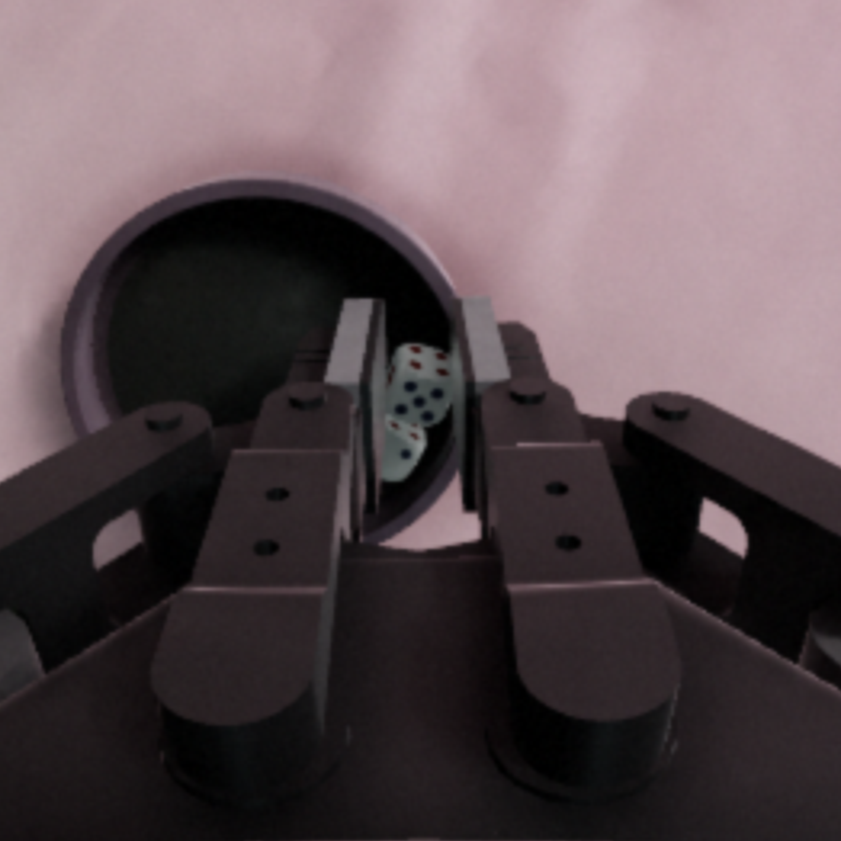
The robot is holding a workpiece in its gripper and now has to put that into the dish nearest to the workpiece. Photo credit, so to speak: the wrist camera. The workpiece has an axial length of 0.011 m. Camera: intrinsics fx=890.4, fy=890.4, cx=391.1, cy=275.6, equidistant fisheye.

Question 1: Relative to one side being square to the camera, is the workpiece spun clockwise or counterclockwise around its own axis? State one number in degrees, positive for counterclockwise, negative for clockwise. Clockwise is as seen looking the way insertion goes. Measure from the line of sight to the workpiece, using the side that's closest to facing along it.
-19
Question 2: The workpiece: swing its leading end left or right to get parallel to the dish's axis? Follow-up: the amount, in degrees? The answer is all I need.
Right, 1°
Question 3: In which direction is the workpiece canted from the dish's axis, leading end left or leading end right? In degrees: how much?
Left, 1°
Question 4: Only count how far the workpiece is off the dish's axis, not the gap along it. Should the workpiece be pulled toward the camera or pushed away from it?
pushed
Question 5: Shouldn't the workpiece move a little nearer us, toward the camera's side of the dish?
No
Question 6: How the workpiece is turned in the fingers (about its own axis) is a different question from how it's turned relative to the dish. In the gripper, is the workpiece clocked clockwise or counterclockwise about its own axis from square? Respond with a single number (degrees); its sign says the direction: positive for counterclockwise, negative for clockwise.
-20
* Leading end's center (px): (418, 368)
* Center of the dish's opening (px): (263, 392)
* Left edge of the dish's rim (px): (74, 355)
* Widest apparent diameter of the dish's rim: 392 px
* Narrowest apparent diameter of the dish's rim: 349 px
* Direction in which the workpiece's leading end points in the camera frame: [0.02, -0.45, 0.89]
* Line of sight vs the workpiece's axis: 33°
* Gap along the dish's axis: 3.6 mm
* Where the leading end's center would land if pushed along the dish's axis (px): (418, 360)
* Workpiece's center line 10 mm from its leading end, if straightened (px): (419, 391)
